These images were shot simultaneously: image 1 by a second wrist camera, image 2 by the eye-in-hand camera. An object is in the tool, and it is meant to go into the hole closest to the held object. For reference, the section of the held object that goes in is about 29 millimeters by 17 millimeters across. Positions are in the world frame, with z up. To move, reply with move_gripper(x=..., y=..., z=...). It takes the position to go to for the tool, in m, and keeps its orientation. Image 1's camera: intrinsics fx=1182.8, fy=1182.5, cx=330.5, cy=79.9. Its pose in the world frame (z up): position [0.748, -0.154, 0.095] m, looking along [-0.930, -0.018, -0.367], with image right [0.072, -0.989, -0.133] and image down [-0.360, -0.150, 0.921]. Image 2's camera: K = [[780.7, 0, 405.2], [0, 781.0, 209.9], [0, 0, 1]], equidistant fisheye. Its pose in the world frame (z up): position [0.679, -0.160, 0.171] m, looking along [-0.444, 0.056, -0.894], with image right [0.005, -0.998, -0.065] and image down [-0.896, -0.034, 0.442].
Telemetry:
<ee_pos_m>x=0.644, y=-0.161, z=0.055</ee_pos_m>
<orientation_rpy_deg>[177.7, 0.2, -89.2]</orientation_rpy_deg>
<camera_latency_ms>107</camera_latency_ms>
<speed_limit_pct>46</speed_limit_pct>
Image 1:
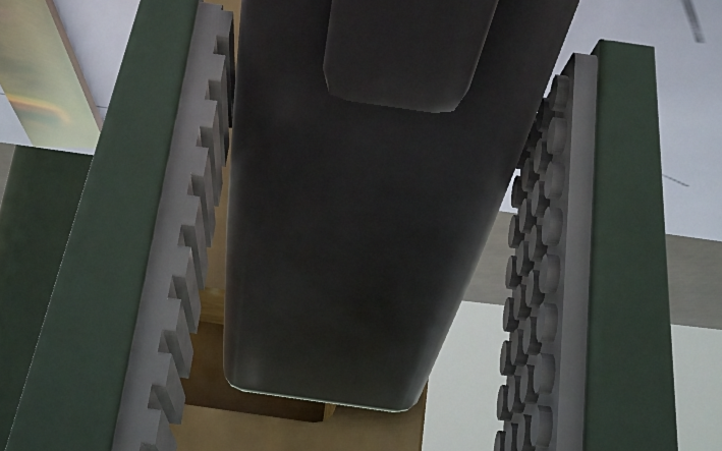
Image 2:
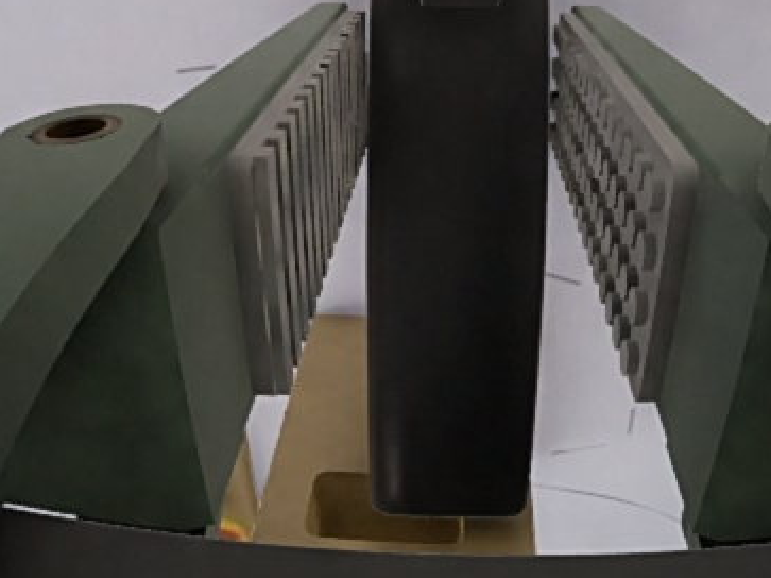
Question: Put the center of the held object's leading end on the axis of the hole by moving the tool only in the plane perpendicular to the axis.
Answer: move_gripper(x=0.644, y=-0.149, z=0.057)
